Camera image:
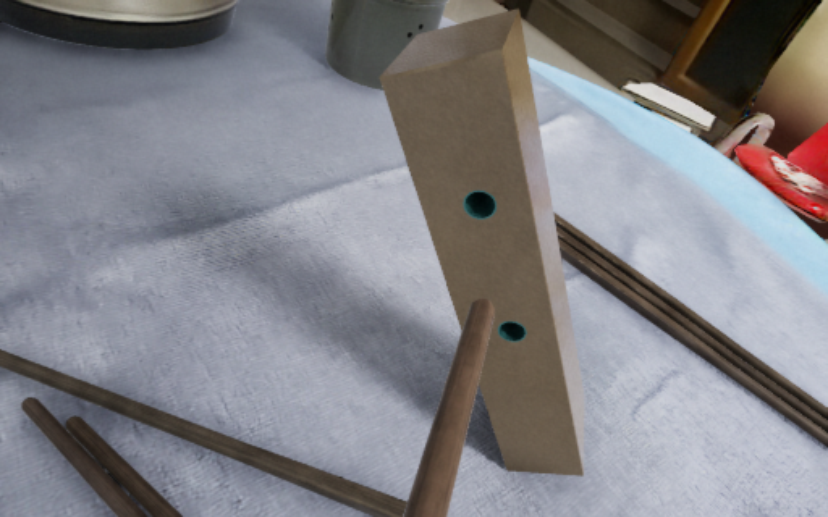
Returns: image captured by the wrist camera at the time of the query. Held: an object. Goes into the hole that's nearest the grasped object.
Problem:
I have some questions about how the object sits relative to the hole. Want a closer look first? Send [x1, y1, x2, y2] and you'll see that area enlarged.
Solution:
[350, 100, 650, 400]
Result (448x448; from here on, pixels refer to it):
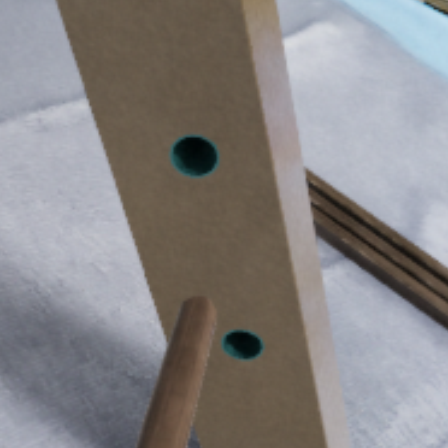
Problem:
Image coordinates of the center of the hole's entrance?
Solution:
x=194, y=156
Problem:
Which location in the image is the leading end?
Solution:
x=200, y=305
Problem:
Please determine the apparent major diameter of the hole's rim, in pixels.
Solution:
46
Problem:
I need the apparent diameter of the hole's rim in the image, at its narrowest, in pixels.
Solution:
38
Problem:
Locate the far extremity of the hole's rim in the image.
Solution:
x=189, y=174
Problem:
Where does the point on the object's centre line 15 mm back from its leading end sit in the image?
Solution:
x=175, y=394
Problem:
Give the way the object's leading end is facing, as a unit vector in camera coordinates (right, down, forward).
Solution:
[0.28, -0.55, 0.79]
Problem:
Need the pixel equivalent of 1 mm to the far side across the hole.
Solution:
5.5
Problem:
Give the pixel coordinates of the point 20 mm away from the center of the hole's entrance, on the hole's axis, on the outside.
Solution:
x=171, y=233
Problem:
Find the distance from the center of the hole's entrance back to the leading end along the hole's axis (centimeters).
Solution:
3.5
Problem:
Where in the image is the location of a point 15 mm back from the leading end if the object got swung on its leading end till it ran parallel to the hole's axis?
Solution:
x=178, y=401
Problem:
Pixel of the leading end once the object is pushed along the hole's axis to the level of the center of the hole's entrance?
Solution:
x=234, y=154
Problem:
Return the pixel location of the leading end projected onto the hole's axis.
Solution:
x=150, y=305
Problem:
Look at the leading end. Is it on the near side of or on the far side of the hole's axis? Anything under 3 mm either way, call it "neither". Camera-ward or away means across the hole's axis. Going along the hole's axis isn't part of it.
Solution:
neither
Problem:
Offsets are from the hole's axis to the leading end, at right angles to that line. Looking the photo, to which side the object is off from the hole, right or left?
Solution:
Right
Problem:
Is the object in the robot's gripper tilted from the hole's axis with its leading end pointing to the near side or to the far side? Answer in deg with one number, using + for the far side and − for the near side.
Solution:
3
